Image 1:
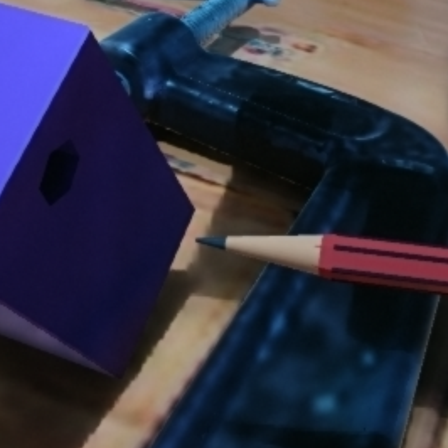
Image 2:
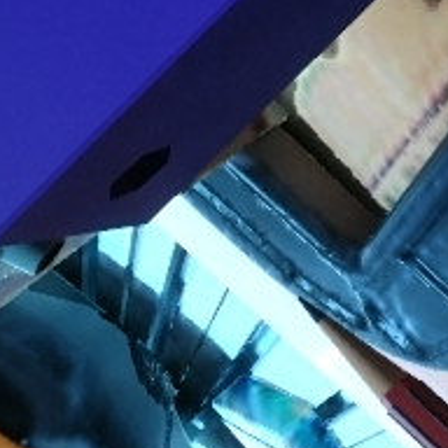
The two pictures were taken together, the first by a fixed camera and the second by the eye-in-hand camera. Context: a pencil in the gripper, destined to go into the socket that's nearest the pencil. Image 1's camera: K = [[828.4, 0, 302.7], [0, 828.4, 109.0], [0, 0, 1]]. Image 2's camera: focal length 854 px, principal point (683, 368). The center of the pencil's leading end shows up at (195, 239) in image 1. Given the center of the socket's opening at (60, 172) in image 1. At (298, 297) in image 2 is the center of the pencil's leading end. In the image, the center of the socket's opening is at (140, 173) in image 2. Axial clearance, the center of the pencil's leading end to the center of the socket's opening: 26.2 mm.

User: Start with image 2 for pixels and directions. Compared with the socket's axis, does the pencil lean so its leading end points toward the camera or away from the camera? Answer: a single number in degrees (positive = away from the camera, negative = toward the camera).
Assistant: +12
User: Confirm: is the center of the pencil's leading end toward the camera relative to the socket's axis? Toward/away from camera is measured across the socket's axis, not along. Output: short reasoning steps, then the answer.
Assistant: Image 2: leading end at (298, 297), socket at (140, 173)
Image 1: leading end at (195, 239), socket at (60, 172)
Let g be the gap along the axis, d the offset away from image 2's camera, and s the offset downward in image 2
s ≈ -2.0 mm
In image 2 it looks 26.2 mm out along the axis: 0.97 g + 0.25 d = 26.2
In image 1 it looks 3.7 mm across the axis (down is positive): 0.84 d - 0.55 s = 3.7
Solving: g = 26.2 mm, d = 3.1 mm
Answer: no
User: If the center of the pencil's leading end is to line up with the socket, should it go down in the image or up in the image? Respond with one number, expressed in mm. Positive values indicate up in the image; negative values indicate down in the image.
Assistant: -2.0
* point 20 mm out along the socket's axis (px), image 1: (168, 206)
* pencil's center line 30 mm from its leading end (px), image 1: (385, 263)
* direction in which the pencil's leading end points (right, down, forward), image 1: [-0.99, -0.10, 0.12]
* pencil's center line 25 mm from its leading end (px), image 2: (418, 410)
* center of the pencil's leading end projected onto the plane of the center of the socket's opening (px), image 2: (156, 168)
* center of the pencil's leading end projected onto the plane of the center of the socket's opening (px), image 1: (52, 193)
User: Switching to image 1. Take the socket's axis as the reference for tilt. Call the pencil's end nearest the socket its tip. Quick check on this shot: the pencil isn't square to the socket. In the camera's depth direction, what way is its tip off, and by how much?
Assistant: Toward the camera, 5°
